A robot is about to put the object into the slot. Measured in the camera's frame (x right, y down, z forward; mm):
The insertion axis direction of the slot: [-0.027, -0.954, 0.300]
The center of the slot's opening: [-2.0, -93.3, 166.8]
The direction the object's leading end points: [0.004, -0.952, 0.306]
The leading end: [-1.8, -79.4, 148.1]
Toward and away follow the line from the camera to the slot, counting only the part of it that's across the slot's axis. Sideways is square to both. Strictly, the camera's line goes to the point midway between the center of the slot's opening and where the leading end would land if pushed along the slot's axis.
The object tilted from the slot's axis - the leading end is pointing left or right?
Right
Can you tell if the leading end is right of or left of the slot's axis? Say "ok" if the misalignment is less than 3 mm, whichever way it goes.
ok
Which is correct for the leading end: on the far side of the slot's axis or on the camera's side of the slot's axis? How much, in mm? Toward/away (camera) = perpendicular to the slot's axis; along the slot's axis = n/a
Camera's side, 13.7 mm
